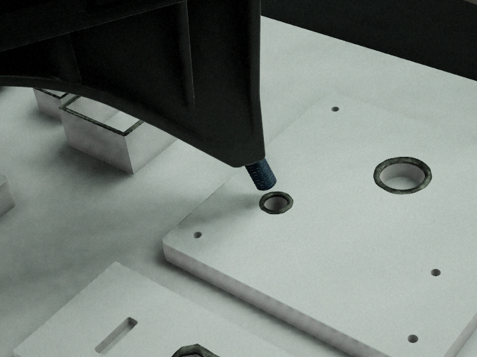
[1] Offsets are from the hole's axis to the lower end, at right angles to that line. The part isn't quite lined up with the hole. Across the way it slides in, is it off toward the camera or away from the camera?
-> away
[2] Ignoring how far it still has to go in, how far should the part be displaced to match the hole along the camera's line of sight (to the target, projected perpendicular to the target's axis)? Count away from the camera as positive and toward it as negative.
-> -2.2 mm
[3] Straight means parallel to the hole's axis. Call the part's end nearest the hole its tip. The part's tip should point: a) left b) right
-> a
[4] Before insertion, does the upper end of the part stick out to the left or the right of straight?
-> left
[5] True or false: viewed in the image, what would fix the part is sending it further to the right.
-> True
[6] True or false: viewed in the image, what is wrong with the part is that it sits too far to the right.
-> False
